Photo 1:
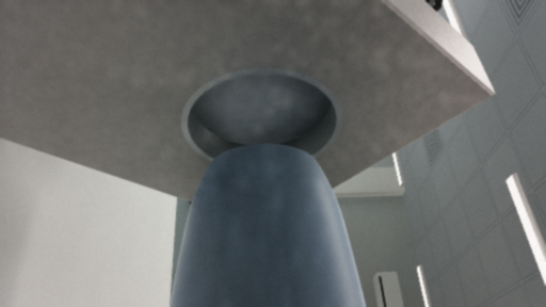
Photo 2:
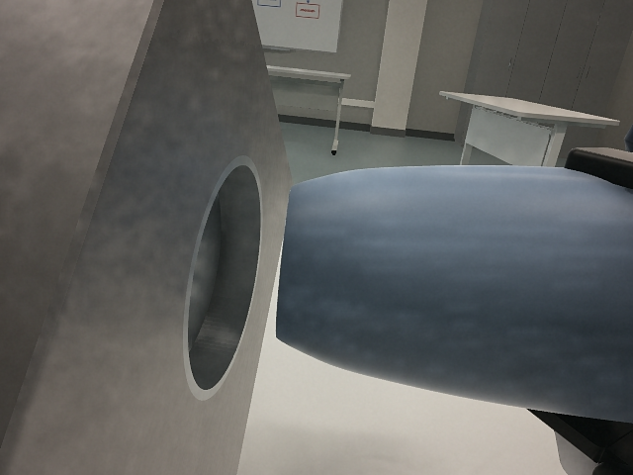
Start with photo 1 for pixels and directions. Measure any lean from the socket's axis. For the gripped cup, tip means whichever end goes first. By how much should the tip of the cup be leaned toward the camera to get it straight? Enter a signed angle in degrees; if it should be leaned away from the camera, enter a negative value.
-7°

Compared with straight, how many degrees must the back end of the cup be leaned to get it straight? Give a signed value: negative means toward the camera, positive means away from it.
-7°

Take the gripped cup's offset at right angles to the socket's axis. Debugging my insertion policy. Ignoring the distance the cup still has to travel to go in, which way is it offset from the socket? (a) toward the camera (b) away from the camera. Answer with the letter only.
b

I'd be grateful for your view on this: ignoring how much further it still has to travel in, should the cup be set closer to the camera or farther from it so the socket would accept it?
closer
